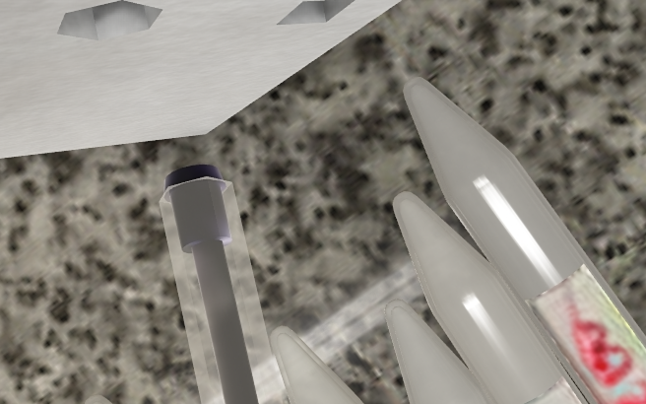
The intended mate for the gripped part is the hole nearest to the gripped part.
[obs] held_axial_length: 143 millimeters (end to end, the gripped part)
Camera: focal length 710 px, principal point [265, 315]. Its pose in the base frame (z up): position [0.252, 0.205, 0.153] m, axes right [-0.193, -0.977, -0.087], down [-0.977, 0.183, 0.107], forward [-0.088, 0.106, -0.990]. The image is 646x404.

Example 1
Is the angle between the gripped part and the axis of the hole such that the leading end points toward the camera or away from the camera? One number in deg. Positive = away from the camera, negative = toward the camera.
14
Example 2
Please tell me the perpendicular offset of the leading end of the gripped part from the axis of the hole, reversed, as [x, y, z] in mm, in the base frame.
[0.0, 5.2, 0.5]
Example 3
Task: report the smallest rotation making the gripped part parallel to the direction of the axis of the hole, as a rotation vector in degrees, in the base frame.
[0, -14, -3]
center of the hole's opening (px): [109, 21]
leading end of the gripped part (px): [191, 174]
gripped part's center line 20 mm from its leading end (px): [231, 355]
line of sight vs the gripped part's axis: 69°
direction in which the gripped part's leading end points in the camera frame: [-0.22, -0.96, 0.16]
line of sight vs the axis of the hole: 71°
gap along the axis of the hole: 17.2 mm
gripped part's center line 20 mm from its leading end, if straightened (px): [228, 356]
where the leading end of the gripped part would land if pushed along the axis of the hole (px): [158, 11]
